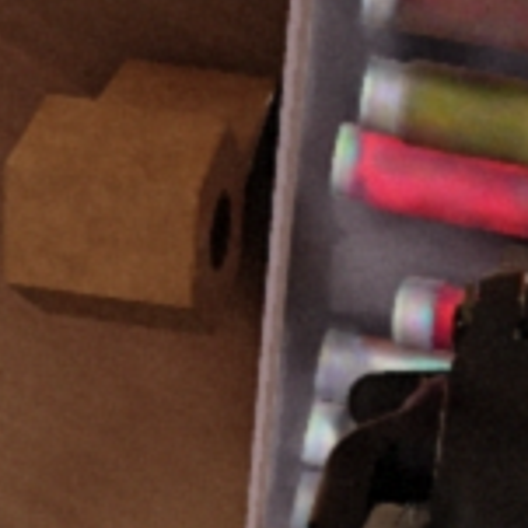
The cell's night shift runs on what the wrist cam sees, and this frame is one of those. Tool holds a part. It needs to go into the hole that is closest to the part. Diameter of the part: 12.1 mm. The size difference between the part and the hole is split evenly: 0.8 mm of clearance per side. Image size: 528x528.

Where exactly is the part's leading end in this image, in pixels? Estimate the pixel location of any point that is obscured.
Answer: [403, 312]
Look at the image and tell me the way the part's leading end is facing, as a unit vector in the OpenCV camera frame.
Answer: [-0.97, -0.13, 0.20]
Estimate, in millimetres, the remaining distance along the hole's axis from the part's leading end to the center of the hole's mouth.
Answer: 32 mm
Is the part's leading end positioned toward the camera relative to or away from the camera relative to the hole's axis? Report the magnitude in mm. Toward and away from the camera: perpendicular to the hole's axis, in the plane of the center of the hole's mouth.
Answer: Unclear from this view: somewhere between 6 mm toward and 5 mm away. I'd look again from closer, or from another side.
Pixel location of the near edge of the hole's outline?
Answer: [211, 228]
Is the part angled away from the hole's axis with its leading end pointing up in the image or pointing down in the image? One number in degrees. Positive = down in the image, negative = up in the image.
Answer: 1
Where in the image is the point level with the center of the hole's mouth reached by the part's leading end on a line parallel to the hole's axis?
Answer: [214, 286]
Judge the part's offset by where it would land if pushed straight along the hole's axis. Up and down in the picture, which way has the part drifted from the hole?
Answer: Down
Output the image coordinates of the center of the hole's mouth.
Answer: [220, 230]
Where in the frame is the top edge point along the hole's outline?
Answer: [226, 189]
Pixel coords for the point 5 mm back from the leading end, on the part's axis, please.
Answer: [432, 316]
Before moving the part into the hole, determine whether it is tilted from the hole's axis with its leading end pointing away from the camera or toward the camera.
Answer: away
